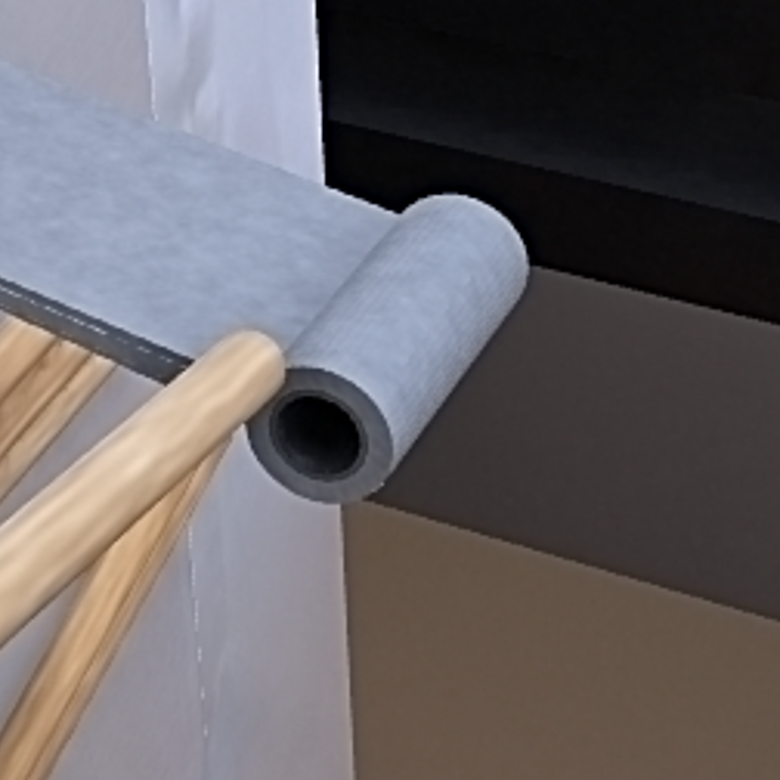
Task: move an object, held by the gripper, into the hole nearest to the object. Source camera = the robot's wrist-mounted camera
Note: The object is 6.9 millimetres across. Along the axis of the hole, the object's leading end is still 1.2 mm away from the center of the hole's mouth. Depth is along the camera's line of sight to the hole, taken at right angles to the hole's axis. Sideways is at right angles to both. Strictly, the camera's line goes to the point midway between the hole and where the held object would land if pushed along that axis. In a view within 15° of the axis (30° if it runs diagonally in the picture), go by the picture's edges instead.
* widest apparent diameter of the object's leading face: 75 px
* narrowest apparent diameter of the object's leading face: 66 px
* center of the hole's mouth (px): [317, 435]

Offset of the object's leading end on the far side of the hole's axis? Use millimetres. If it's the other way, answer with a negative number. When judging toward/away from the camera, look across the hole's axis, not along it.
-3.0

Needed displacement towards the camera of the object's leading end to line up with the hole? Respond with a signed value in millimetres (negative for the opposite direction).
-3.0
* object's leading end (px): [254, 361]
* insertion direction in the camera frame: [0.52, -0.45, 0.73]

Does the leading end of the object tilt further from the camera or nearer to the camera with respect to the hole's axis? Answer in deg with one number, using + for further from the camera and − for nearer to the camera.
9.1

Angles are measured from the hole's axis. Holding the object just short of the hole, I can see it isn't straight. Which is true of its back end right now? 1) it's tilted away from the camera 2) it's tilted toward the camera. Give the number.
2
